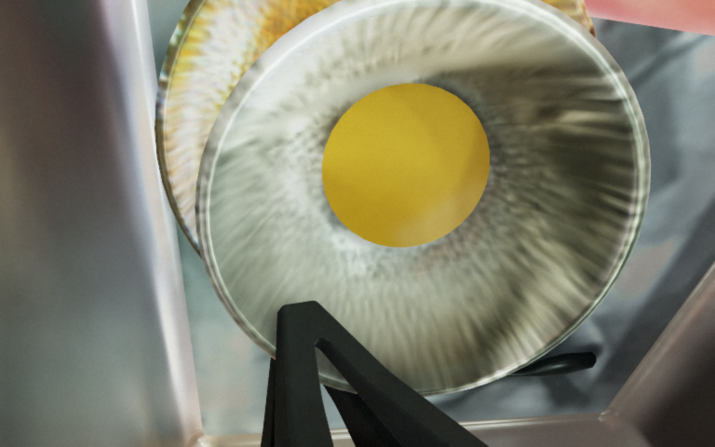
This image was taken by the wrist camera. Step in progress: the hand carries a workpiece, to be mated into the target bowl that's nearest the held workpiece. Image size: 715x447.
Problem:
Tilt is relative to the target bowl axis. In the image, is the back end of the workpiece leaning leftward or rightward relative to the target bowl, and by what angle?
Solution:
Leftward, 6°
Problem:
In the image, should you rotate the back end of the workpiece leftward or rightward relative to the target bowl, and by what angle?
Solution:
Rightward, 6°
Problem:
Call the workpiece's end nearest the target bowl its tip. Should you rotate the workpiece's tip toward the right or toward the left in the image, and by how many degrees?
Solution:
Toward the left, 6°
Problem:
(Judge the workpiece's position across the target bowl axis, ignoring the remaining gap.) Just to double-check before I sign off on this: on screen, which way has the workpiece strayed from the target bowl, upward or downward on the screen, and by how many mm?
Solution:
Downward, 2.4 mm
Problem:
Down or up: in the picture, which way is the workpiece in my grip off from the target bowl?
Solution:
down
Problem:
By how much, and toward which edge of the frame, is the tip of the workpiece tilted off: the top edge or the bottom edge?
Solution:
4° toward the bottom edge
